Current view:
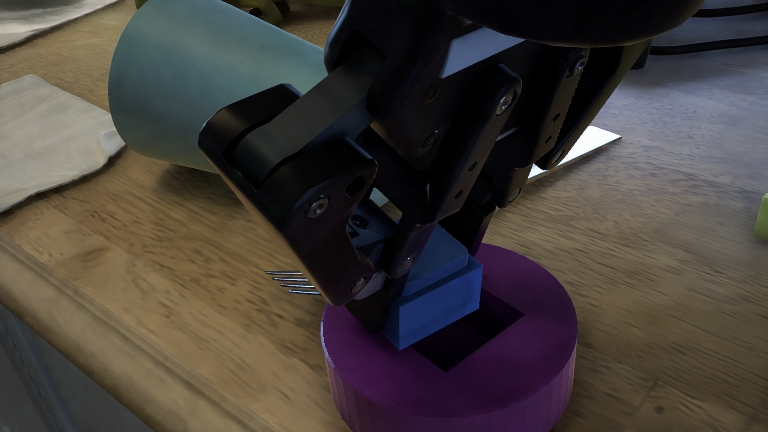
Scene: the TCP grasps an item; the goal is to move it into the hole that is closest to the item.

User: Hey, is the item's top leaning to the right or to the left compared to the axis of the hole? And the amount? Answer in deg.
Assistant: 4 degrees right

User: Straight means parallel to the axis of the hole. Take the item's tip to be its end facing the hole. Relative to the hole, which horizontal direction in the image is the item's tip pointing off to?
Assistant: Left

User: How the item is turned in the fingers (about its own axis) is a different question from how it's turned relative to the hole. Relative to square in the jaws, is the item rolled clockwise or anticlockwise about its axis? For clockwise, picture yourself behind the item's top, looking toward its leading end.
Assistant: Clockwise

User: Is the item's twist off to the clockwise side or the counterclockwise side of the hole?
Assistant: clockwise

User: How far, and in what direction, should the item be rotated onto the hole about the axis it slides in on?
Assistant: 6 degrees counterclockwise

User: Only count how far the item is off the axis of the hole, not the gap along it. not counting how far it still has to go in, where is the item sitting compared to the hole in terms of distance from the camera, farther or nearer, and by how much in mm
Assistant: farther, 3.7 mm

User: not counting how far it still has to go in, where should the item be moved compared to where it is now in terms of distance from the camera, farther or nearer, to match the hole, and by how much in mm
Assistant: nearer, 3.7 mm

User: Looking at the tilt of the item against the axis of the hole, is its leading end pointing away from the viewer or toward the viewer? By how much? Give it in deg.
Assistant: 4 degrees away

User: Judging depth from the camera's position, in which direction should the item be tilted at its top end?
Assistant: Away from the camera's position

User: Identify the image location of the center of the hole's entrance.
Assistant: (446, 315)

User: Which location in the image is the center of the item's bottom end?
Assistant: (410, 299)

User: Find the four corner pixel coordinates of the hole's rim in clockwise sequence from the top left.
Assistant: (369, 315), (447, 266), (525, 314), (446, 373)

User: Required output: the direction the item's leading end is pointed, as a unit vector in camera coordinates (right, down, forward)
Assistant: [0.02, 0.78, 0.63]

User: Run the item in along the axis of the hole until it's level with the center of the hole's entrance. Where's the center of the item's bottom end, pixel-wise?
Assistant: (411, 309)
